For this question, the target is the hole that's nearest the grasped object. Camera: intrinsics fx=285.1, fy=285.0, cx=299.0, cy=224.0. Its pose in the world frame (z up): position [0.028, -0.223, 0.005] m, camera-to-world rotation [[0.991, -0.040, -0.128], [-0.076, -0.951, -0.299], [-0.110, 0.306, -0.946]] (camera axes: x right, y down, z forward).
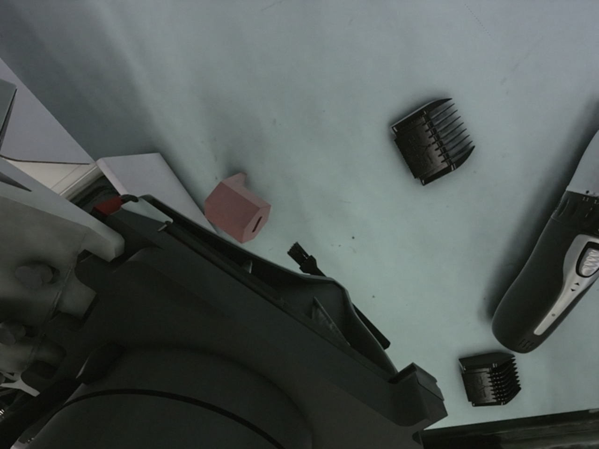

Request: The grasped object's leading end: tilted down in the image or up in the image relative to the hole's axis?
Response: Up
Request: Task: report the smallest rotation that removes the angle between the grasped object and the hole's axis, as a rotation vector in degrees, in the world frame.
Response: [0, 5, 10]
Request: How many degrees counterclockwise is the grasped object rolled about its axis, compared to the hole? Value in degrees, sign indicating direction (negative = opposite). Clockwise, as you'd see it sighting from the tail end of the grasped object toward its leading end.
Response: 15
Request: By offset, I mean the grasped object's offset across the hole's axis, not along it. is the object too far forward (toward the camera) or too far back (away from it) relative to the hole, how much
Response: too far forward, 4 mm
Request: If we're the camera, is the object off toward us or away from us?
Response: toward us
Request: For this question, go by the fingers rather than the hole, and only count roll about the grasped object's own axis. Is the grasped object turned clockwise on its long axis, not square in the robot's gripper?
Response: No
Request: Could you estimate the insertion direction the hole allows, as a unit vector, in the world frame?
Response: [-0.81, 0.52, -0.27]
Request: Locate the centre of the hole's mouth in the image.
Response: [257, 224]
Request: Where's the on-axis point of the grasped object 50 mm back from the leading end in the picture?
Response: [348, 307]
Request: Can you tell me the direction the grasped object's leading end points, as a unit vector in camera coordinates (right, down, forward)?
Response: [-0.69, -0.70, 0.21]
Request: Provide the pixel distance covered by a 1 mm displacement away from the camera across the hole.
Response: 0.5
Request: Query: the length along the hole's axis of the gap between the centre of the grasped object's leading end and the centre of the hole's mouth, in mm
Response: 28 mm
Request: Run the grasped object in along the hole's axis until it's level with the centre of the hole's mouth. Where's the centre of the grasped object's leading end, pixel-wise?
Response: [255, 222]
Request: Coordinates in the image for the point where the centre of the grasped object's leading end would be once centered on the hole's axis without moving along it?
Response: [291, 248]
